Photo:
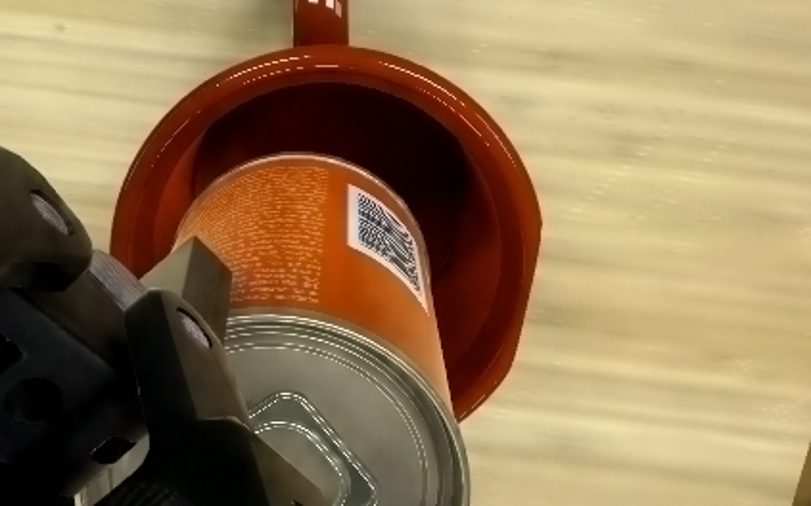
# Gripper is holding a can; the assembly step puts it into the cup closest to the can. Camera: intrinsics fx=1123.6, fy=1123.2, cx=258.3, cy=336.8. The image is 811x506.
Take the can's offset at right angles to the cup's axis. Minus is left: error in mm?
-5.1 mm
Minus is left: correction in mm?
5.1 mm
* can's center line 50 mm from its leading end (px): [285, 383]
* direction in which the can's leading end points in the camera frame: [0.07, -0.39, 0.92]
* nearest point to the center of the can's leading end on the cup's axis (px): [323, 280]
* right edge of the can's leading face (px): [428, 291]
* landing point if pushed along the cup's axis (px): [299, 270]
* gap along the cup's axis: 6.3 mm
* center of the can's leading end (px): [298, 278]
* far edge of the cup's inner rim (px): [304, 451]
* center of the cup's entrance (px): [324, 271]
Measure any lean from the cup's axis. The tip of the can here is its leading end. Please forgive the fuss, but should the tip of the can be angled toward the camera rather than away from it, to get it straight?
No
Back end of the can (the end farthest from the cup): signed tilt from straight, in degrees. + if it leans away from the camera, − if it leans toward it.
4°
